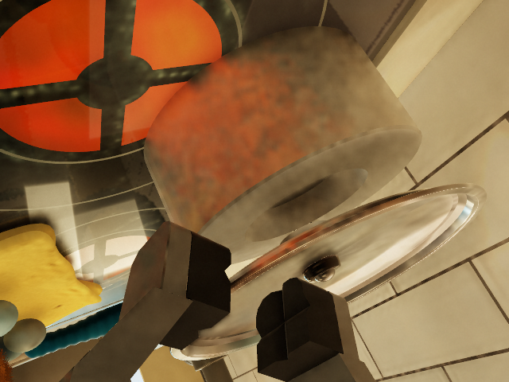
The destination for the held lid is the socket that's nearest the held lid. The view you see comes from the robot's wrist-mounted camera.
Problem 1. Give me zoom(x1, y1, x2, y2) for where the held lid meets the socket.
zoom(160, 100, 410, 350)
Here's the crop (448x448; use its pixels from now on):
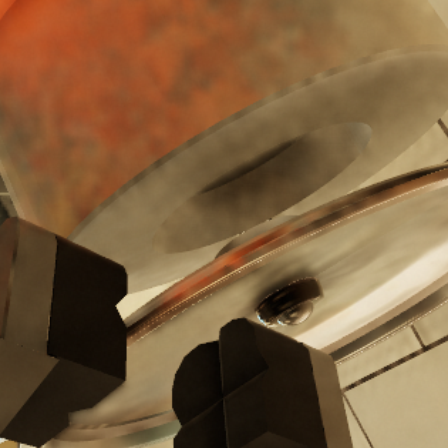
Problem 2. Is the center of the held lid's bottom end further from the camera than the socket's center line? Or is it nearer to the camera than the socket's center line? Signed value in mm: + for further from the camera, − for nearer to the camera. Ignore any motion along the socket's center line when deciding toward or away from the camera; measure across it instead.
+2
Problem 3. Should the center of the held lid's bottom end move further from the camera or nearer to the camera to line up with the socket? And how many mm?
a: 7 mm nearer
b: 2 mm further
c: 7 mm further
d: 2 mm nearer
d
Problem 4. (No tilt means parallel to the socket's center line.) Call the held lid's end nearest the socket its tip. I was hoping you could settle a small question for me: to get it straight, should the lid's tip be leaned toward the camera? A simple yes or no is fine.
Yes
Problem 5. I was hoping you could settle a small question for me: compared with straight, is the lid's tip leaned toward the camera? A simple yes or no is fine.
No
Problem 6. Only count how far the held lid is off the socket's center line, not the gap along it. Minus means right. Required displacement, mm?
-5 mm
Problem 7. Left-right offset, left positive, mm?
5 mm
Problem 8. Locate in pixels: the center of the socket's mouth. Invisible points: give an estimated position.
(262, 192)
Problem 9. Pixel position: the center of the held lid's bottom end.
(258, 243)
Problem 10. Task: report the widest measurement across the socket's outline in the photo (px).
248 px
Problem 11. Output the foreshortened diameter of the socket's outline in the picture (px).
62 px
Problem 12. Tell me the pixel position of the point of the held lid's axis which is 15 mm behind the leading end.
(301, 322)
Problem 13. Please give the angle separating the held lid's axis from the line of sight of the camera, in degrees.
72 degrees
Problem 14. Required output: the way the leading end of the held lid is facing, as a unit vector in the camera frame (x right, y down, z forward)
[-0.40, -0.80, 0.44]
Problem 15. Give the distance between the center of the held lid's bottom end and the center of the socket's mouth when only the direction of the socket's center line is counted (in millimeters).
7 mm
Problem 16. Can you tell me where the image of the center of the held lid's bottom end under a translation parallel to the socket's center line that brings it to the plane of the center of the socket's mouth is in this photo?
(240, 208)
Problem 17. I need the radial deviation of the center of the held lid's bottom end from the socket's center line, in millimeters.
5 mm
